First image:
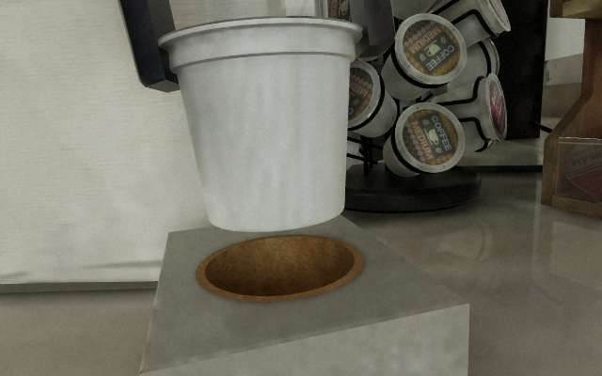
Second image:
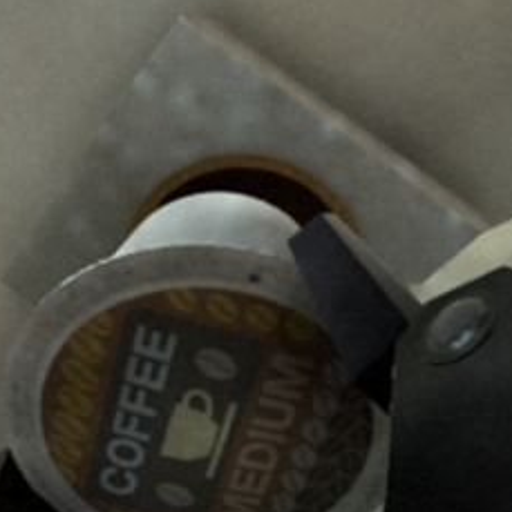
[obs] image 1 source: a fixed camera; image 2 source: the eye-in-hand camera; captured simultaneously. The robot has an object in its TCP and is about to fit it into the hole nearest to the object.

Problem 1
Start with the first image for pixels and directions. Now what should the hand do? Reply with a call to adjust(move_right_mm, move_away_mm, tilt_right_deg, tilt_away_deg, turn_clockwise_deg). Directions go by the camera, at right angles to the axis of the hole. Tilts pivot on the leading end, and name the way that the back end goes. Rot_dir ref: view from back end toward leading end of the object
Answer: adjust(-0.2, 4.5, 1, -1, 0)
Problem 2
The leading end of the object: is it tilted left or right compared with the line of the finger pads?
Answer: Left
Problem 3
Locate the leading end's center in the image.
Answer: (277, 213)
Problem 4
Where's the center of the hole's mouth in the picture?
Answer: (280, 261)
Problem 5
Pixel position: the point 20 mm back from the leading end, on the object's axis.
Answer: (270, 140)
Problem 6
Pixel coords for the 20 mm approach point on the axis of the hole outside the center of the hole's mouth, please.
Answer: (275, 194)
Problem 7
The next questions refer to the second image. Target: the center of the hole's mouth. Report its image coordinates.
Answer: (242, 271)
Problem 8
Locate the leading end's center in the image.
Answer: (220, 288)
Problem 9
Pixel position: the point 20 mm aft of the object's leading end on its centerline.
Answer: (214, 341)
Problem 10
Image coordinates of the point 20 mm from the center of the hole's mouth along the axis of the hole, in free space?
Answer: (238, 314)
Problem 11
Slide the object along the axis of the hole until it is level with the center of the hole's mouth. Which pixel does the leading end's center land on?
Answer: (226, 256)
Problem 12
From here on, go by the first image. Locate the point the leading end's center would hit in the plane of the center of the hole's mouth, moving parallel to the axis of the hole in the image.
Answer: (281, 267)
